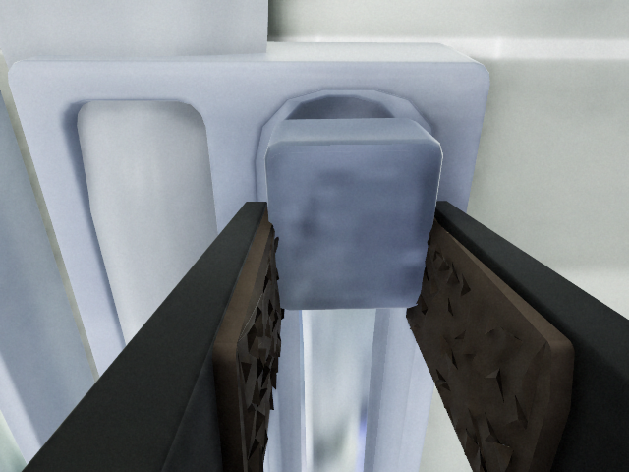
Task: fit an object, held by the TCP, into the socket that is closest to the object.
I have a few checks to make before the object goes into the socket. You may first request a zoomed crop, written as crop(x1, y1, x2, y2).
crop(170, 0, 500, 330)
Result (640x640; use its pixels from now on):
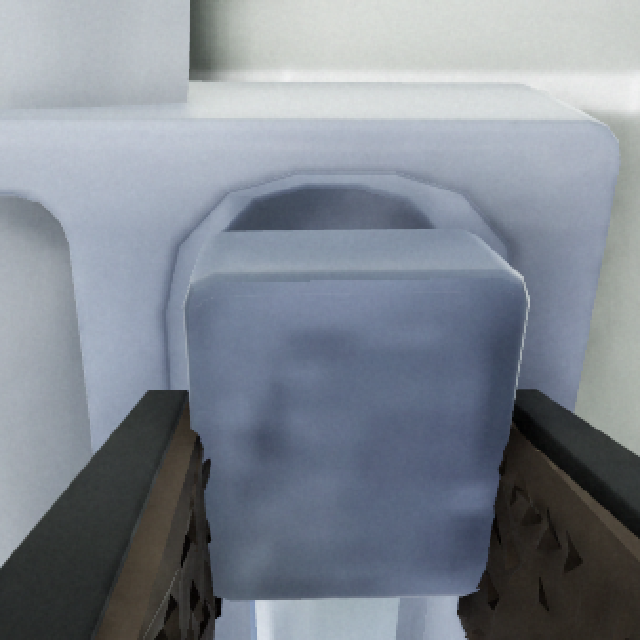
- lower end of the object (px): [336, 380]
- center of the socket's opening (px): [338, 382]
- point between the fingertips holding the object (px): [340, 515]
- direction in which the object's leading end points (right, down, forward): [-0.02, -0.48, 0.88]
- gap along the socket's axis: 3.5 mm
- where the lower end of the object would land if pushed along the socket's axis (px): [333, 369]
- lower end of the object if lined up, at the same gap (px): [341, 393]
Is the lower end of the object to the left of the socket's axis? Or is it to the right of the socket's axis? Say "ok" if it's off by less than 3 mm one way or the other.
ok
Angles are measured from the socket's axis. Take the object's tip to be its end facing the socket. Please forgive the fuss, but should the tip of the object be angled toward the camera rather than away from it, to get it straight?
No
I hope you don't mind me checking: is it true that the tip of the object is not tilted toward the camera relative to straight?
No
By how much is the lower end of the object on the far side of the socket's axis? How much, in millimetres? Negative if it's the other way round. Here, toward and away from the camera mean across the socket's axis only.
-1.6
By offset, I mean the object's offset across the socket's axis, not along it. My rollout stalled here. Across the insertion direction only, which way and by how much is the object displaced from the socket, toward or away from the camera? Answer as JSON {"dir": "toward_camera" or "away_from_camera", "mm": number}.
{"dir": "toward_camera", "mm": 1.6}
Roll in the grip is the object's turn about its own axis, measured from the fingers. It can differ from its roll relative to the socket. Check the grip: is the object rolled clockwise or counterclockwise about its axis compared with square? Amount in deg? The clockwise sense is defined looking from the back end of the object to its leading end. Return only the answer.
1° counterclockwise
